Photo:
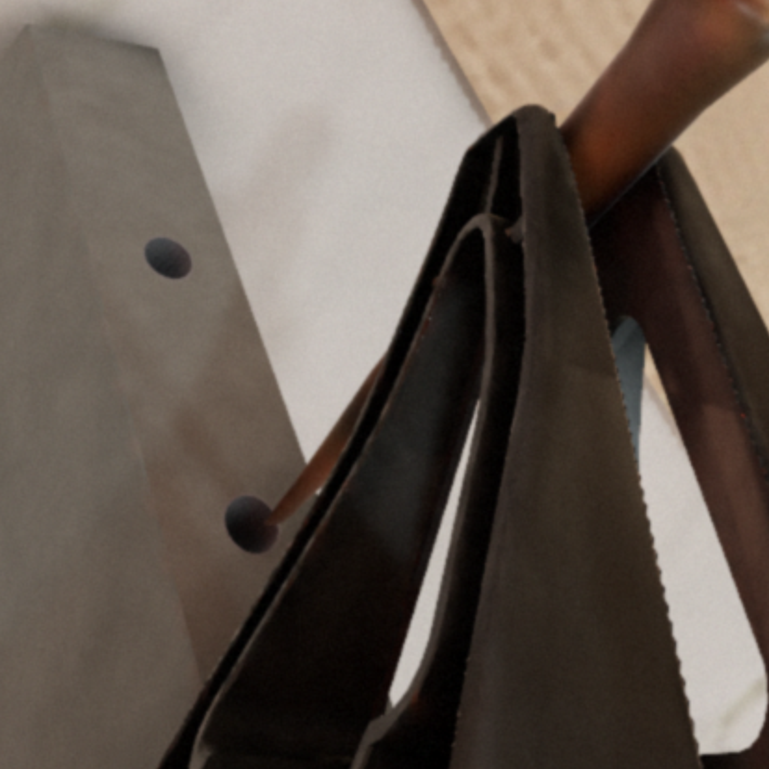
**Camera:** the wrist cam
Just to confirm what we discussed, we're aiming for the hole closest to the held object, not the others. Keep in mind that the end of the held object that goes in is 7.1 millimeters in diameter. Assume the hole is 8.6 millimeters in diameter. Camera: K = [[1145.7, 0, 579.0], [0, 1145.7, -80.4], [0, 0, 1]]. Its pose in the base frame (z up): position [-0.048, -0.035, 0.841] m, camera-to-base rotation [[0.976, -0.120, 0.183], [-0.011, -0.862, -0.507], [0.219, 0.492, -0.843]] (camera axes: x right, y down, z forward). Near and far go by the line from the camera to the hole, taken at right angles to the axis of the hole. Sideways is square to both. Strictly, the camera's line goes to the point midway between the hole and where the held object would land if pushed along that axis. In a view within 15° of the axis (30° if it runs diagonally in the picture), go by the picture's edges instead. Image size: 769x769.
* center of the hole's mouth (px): [251, 524]
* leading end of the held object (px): [274, 522]
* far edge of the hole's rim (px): [268, 506]
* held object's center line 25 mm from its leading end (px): [359, 427]
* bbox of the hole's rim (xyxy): [224, 495, 278, 553]
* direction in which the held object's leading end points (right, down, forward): [-0.56, 0.72, 0.41]
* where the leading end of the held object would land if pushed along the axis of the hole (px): [261, 536]

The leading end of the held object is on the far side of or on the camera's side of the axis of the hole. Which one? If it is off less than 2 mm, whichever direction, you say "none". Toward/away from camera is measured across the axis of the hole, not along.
none

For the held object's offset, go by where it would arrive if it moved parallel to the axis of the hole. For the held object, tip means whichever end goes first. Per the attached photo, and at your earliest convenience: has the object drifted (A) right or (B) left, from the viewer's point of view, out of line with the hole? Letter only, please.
A

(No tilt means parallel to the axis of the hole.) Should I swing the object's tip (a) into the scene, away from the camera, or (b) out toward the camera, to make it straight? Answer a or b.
b

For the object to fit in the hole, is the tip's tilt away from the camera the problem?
Yes

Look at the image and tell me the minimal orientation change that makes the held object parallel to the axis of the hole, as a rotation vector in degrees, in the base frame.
[-5, 4, -6]

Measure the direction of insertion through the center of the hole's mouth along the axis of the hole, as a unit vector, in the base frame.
[-0.65, -0.76, 0.00]

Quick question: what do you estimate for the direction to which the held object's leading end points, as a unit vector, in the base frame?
[-0.56, -0.82, -0.11]

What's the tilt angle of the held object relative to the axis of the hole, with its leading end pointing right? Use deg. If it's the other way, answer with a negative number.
1
